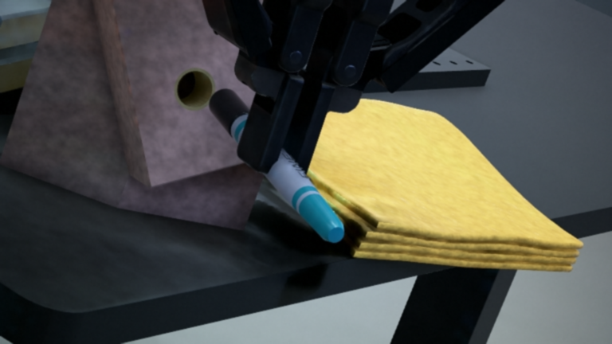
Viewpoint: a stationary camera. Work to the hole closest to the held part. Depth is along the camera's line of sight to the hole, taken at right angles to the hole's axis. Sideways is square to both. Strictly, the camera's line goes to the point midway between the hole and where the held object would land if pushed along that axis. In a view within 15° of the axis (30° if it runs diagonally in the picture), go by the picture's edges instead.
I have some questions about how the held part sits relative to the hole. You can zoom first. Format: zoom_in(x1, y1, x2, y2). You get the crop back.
zoom_in(170, 60, 280, 170)
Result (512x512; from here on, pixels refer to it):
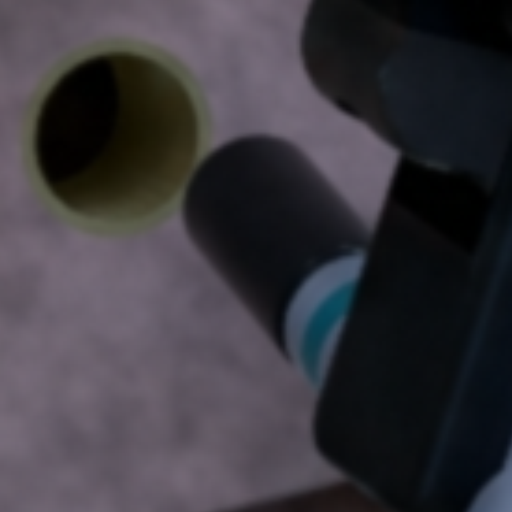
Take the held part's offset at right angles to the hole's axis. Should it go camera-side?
Yes.
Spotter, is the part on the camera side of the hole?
No
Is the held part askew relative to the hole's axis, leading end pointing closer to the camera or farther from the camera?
closer
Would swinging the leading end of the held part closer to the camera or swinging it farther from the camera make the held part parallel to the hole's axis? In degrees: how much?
farther, 8.8 degrees
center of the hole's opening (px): (117, 137)
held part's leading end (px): (245, 194)
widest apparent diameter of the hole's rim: 171 px
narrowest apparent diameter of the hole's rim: 161 px
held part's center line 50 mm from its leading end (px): (459, 446)
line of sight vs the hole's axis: 19.2 degrees
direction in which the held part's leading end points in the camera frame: [-0.38, -0.43, 0.82]
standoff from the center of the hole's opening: 22.0 mm
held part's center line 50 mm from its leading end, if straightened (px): (445, 282)
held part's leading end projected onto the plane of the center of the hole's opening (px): (164, 159)
